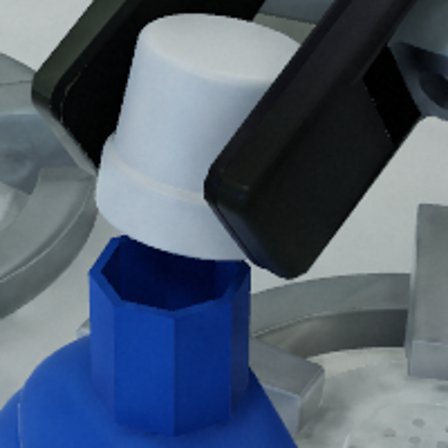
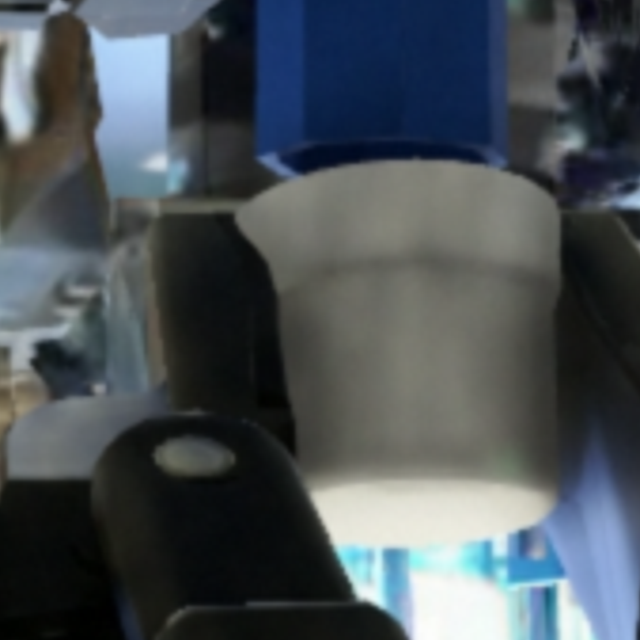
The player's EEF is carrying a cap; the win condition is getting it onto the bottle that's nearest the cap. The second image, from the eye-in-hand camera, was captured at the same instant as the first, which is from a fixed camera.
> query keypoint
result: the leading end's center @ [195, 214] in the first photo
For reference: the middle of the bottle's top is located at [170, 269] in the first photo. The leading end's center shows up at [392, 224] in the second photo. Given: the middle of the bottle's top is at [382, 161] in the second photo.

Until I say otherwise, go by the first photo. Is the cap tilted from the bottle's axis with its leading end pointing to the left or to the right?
left
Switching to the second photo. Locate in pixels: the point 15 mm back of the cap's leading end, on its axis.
[404, 410]
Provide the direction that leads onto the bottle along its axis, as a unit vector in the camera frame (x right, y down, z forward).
[0.02, -0.98, 0.18]
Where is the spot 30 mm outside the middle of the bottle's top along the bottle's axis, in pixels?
[384, 542]
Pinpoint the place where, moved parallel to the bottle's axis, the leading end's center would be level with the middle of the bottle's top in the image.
[391, 150]
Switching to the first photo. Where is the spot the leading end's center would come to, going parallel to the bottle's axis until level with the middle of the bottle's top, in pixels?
[195, 253]
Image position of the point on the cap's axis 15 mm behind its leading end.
[216, 104]
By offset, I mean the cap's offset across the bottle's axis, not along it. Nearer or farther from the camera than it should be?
farther
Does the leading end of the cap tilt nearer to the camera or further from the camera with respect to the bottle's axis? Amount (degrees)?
9 deg nearer
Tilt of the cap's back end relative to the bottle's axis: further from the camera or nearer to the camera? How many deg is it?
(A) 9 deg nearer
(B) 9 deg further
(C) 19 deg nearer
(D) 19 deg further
B
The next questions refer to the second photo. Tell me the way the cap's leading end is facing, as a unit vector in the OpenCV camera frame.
[0.01, -0.91, 0.40]
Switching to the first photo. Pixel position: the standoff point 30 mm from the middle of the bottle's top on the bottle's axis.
[169, 61]
